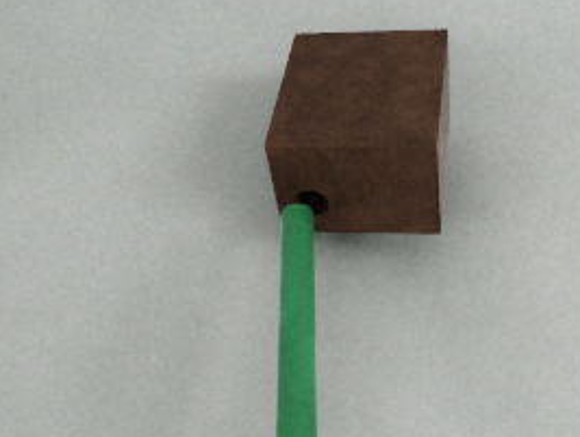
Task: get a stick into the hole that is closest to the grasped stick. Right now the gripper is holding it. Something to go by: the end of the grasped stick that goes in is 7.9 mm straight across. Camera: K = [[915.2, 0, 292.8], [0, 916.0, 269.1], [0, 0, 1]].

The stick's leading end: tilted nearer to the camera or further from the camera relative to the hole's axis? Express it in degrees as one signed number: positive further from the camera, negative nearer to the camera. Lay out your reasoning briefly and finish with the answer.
If it were straight, the stick would be seen about 46° from end-on
It's seen about 38° from end-on
Its rear end leans 46 - 38 = 8° nearer to the camera, so its leading end points further from the camera
Answer: 8
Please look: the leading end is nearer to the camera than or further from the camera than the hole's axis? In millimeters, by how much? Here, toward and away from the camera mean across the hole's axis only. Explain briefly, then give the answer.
Leading end at (297, 216), hole at (311, 203)
Gap along the axis ≈ 8.1 mm
Pushed straight in, it lands at (302, 193)
Its miss has a component of 7.9 px nearer to the camera
Scale that way ≈ 2.87 px/mm
Offset = 7.9 / 2.87 = 2.8 mm
Answer: 2.8 mm nearer
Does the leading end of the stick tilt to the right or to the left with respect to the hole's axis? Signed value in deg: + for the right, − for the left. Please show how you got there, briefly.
Leading end at (297, 216)
50 mm back along its center line: (297, 372)
If it were straight, that would be at (258, 388)
The difference has a component of 34.6 px to the right
At about 4.94 px/mm, that's 34.6 / 4.94 = 7.0 mm
Its rear end leans asin(7.0 / 50) = 8° that way, so its leading end points to the left
Answer: -8
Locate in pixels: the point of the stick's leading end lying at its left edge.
(281, 214)
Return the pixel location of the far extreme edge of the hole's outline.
(308, 215)
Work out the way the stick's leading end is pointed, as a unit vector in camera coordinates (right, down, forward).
[0.00, -0.67, 0.75]
